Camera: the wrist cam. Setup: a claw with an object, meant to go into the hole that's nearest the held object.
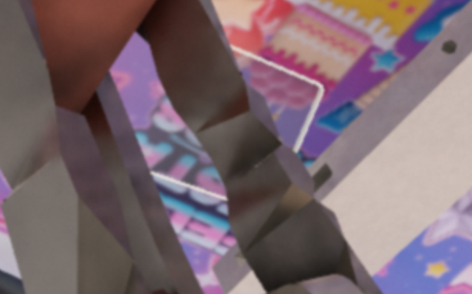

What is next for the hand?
Swing the object's rear end 3° toward the bottom of the picture and 7° nearer to the camera, pivoting on its leading end. Turn it 24° clockwise, as seen from its rear end. Move the object 16.8 mm toward the bottom of the picture and 2.4 mm further from the camera. Then push it straight in.
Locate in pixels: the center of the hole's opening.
[281, 217]
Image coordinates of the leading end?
[296, 150]
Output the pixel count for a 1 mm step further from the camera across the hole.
3.3
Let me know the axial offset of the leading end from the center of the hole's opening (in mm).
3.2
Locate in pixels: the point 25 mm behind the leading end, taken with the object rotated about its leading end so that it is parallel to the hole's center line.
[222, 124]
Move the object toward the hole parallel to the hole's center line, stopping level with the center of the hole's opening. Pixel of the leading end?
[305, 153]
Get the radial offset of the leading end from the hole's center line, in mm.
17.0
